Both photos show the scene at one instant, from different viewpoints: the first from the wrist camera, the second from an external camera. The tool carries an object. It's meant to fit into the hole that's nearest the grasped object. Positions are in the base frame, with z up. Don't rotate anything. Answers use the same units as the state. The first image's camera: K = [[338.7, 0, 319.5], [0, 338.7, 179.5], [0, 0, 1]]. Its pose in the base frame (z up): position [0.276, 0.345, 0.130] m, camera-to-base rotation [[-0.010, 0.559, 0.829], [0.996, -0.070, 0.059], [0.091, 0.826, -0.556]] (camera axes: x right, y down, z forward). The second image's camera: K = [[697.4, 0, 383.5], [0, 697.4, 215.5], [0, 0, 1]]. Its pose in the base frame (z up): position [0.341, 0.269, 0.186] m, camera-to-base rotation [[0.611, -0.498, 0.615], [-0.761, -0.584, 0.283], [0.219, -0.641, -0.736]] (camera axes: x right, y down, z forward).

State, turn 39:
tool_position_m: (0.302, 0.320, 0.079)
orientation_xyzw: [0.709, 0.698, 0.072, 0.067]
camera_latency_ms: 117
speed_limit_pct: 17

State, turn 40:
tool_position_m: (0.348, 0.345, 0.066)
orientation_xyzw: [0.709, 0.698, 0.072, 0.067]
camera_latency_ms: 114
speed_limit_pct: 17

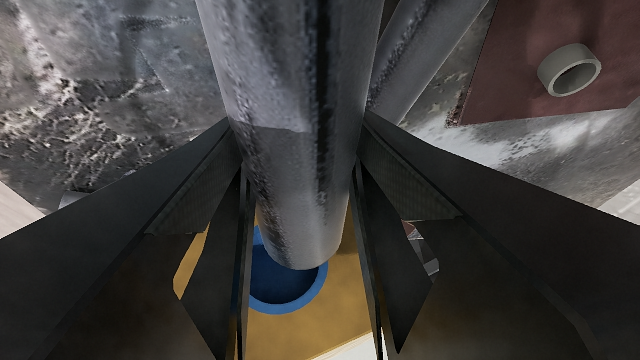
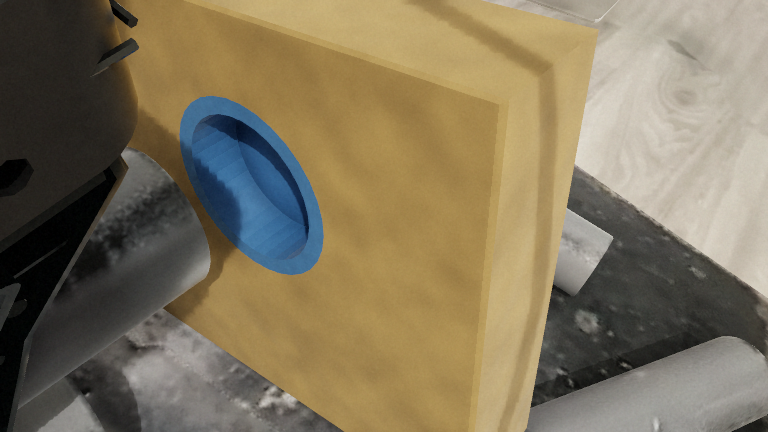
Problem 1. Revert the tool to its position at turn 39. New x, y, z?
(0.302, 0.320, 0.079)

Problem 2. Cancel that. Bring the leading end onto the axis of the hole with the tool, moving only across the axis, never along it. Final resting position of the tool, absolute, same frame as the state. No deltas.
(0.348, 0.334, 0.073)
